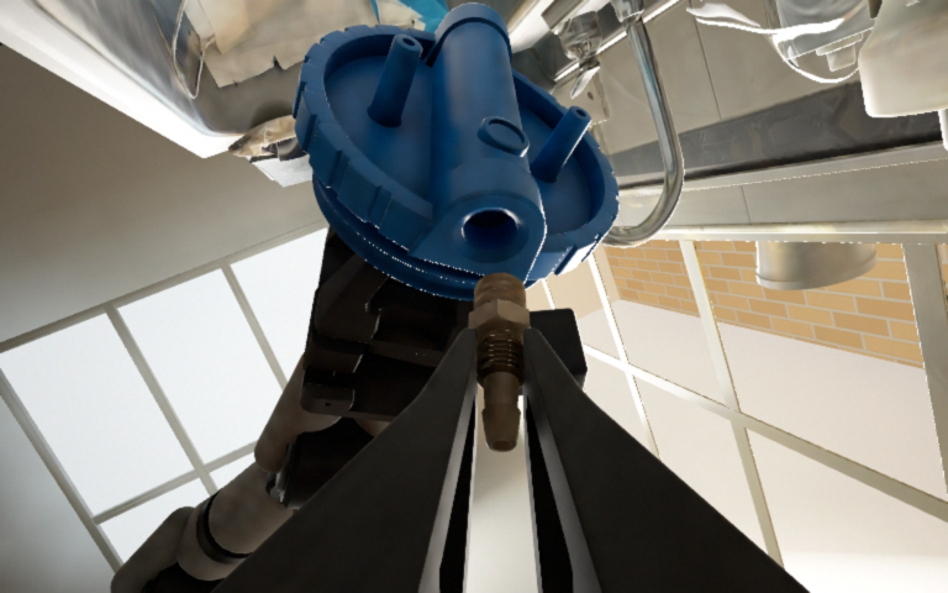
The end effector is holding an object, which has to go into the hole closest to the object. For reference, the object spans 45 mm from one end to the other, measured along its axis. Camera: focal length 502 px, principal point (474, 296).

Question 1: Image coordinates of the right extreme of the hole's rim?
(524, 233)
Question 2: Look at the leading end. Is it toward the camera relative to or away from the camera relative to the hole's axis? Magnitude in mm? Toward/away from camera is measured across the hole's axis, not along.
13.3 mm away
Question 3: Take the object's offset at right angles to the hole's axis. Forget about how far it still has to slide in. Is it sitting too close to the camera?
No
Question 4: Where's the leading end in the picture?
(499, 289)
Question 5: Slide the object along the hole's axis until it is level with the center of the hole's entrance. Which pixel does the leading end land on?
(498, 271)
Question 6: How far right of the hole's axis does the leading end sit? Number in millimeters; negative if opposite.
1.1
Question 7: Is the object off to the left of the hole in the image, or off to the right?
It's off to the right.
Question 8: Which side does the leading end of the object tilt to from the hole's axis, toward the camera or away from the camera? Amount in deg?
6.1° away
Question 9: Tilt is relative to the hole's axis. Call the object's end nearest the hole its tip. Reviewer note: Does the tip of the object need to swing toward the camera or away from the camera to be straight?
The tip needs to swing 6.1° toward the camera.
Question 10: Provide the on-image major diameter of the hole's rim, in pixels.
69
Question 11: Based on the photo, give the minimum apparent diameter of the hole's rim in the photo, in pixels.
50
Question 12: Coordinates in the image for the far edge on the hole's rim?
(492, 260)
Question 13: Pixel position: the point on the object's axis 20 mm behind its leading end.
(500, 349)
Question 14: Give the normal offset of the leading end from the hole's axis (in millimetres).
13.4
